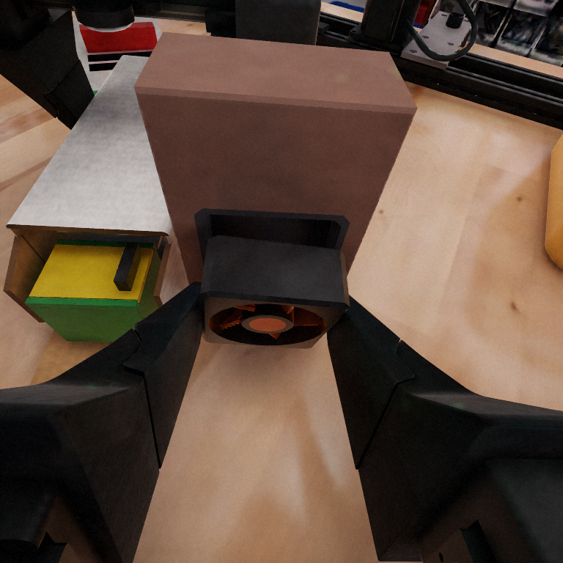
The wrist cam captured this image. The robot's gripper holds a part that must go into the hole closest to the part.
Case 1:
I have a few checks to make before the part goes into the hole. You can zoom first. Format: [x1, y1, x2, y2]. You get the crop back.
[150, 120, 430, 400]
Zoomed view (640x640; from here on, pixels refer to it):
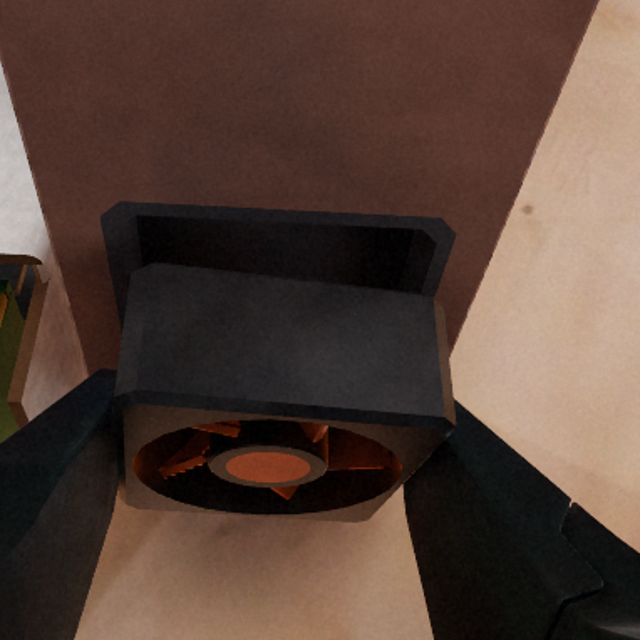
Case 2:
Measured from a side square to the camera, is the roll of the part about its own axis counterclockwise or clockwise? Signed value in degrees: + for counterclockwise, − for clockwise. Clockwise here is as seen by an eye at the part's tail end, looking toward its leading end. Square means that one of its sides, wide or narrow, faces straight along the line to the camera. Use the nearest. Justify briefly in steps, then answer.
Across its leading end, its midline runs from [132, 338] to [401, 365]
Square to the camera, that would run from [134, 348] to [406, 355]
So it's rolled about 8° clockwise
So: -8
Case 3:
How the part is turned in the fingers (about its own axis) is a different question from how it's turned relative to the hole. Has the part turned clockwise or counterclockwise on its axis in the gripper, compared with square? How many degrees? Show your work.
Across its leading end, its midline runs from [132, 338] to [401, 365]
Square in the fingers, that would run from [133, 345] to [405, 358]
So it's rolled about 6° clockwise
So: 6 deg clockwise
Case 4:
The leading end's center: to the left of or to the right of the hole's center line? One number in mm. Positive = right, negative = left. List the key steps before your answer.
Leading end at [271, 352], hole at [273, 324]
Gap along the axis ≈ 5.1 mm
Pushed straight in, it lands at [271, 326]
Its miss has a component of 2.0 px left
Scale that way ≈ 6.33 px/mm
Offset = 2.0 / 6.33 = 0.3 mm
So: -0.3
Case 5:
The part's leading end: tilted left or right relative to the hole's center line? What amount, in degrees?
1 deg right
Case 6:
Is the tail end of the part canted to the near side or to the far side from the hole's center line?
Far side
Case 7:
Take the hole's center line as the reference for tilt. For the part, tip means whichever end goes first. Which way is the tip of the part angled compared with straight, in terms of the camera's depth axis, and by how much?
Toward the camera, 7°
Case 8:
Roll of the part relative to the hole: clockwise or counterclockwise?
Clockwise
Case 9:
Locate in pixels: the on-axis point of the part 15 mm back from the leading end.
[268, 442]
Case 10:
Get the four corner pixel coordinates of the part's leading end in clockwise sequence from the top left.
[131, 253], [450, 291], [365, 419], [133, 398]
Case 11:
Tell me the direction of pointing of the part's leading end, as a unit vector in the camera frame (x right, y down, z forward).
[0.00, -0.88, 0.48]
